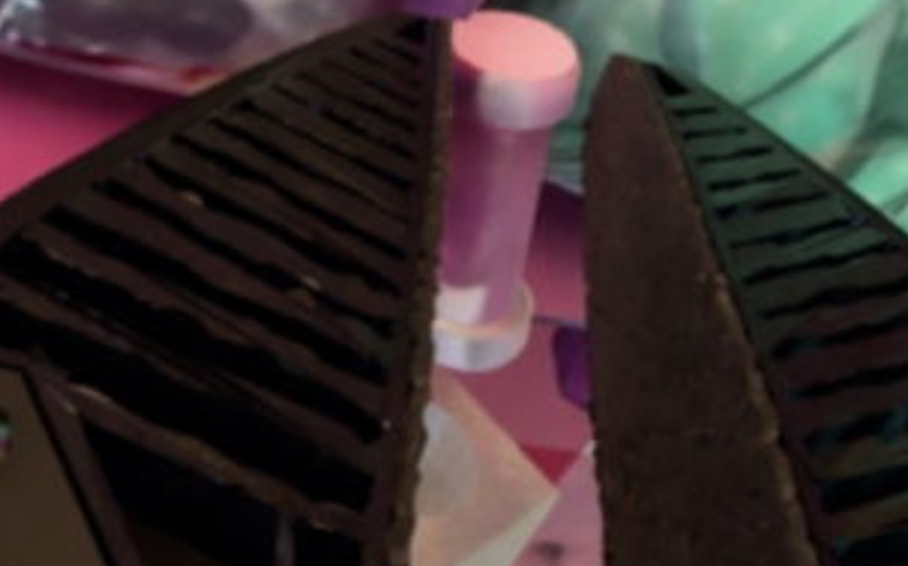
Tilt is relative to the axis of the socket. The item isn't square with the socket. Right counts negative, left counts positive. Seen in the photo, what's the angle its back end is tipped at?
12°
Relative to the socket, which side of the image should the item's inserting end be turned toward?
Left
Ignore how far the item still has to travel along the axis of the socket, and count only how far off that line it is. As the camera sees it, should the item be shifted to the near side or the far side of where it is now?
the near side
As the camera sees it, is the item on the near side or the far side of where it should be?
the far side
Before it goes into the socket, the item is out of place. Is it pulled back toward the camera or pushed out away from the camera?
Pushed out
